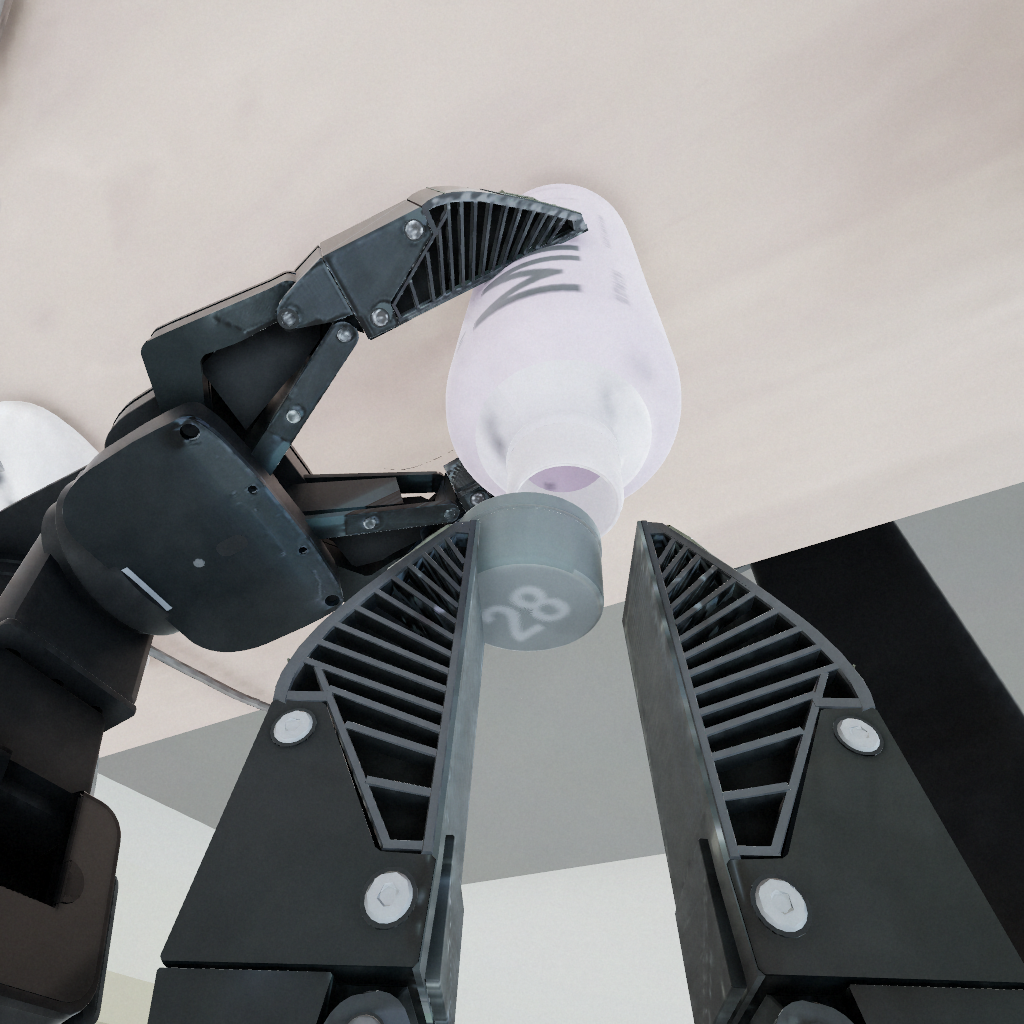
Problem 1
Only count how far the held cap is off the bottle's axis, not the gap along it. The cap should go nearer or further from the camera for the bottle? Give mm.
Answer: Nearer, 4 mm.
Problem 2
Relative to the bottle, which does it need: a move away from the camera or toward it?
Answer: toward
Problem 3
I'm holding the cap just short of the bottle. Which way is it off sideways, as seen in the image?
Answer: Left.
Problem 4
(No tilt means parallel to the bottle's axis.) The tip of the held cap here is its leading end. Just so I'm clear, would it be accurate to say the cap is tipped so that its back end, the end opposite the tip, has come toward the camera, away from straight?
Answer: No
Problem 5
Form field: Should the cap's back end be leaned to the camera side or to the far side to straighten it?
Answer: The back end should be leaned 5° to the camera side.
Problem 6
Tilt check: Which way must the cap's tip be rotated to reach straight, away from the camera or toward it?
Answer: The tip must be rotated 5° away from the camera.
